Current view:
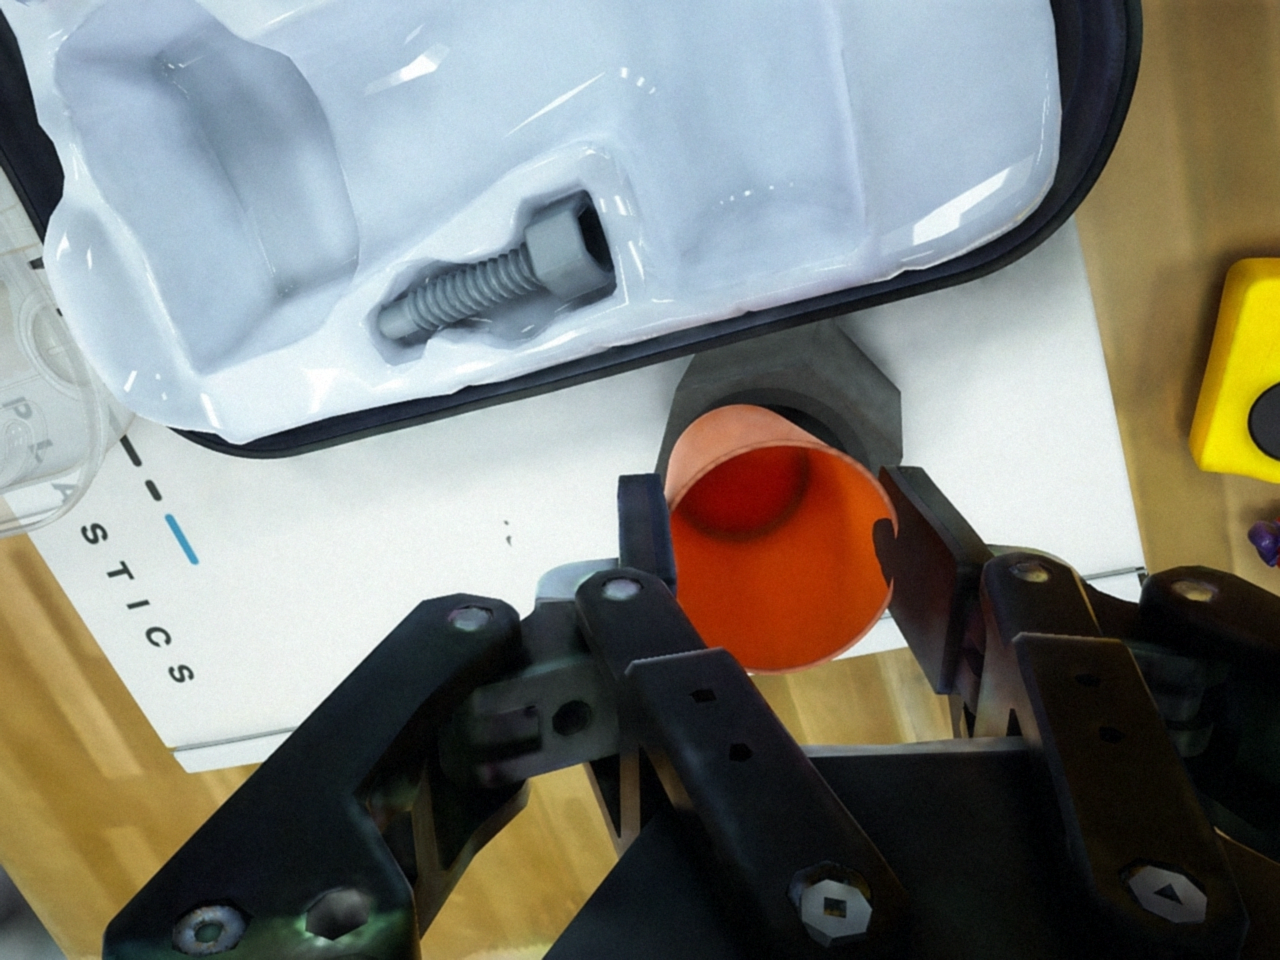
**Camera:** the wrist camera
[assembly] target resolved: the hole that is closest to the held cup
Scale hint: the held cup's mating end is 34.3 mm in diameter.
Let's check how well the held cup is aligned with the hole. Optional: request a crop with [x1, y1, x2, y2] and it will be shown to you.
[480, 250, 920, 690]
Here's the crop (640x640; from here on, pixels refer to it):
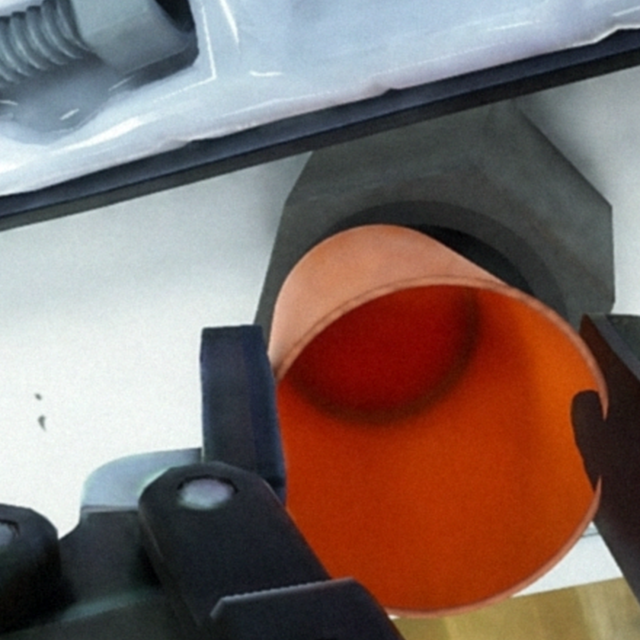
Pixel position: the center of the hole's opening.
[420, 337]
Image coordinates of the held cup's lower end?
[374, 323]
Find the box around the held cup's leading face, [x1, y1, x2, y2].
[272, 222, 476, 420]
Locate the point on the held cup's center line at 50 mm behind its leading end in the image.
[435, 446]
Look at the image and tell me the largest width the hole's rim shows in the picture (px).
244 px
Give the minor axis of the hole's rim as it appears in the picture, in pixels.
217 px
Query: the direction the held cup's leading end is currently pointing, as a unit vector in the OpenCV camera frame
[-0.04, -0.29, 0.96]
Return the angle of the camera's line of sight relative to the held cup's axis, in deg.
18°
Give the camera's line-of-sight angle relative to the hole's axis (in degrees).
26°
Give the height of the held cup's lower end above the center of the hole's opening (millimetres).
6.8 mm
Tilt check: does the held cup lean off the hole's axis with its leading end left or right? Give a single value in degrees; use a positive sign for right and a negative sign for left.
-13
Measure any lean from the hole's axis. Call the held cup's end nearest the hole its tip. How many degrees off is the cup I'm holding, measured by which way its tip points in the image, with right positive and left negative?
-13°
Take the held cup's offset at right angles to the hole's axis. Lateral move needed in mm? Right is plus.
7.0 mm
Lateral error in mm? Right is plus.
-7.0 mm
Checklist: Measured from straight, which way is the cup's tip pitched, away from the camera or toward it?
The tip is pitched 12° away from the camera.
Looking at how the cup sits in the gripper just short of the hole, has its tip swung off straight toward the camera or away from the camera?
Its tip has swung 12° away from the camera.
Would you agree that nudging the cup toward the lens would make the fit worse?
Yes
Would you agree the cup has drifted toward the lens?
Yes
